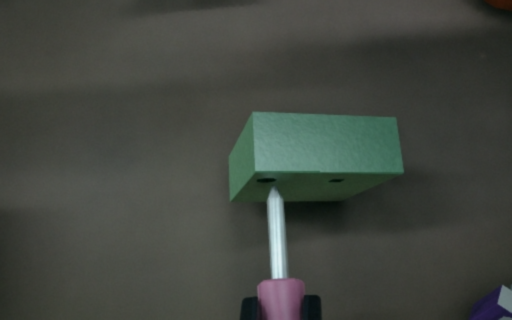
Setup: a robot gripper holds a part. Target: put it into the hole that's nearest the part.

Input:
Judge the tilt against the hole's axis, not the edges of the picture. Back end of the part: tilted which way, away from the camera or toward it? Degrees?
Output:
Toward the camera, 9.6°
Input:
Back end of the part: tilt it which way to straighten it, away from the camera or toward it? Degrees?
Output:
Away from the camera, 9.6°
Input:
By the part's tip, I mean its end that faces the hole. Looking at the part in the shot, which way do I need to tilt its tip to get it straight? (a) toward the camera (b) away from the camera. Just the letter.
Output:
a
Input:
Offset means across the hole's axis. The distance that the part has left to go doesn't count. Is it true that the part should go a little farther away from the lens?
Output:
No
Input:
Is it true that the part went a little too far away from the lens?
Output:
Yes
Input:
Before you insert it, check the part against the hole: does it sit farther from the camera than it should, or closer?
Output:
Farther
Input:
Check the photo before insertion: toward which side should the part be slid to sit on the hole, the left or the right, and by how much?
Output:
The left, 3.4 mm
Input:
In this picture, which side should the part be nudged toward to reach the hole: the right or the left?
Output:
It should be nudged toward the left.
